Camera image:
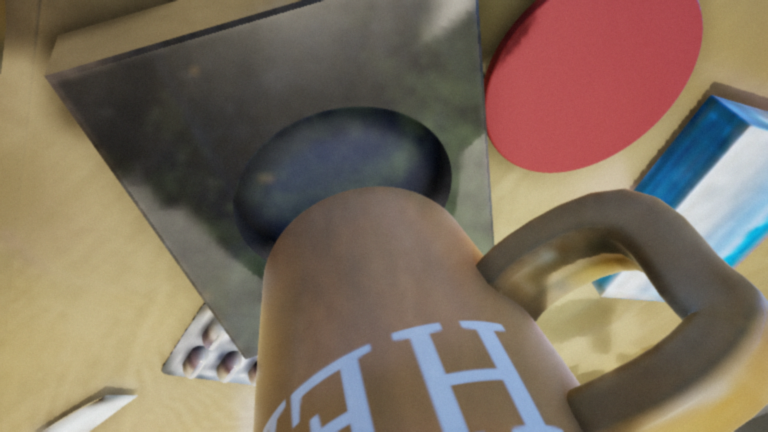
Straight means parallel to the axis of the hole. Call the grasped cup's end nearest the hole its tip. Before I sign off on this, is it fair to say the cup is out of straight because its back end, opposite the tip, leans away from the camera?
No
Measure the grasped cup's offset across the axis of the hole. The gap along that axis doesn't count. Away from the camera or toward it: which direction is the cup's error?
Away from the camera.
